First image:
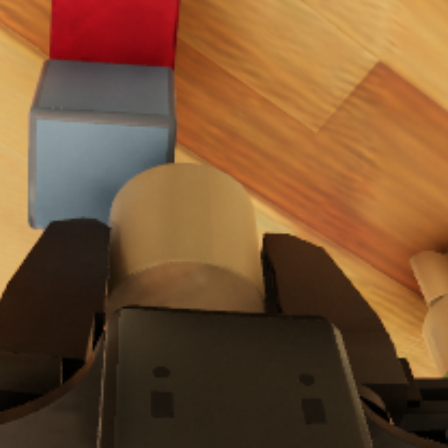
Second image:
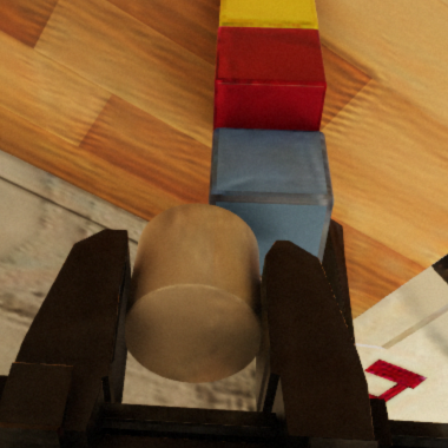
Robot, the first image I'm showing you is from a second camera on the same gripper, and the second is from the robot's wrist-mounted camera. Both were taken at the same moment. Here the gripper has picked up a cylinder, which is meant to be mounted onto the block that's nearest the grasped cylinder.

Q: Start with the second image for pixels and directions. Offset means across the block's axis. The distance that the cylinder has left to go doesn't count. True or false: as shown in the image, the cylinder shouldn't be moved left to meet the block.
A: True
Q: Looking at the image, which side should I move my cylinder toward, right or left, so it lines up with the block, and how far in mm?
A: Right, 17 mm
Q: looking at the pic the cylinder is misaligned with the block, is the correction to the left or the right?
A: to the right
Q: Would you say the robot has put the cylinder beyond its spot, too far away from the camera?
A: No
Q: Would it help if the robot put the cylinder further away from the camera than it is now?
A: Yes
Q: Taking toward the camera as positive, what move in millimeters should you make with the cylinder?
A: -4 mm
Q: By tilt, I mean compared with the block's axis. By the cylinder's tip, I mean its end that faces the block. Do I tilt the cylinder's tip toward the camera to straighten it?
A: Yes.
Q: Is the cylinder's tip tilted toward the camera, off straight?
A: No.
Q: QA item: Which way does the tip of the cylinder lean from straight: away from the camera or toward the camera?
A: The tip leans 8° away from the camera.
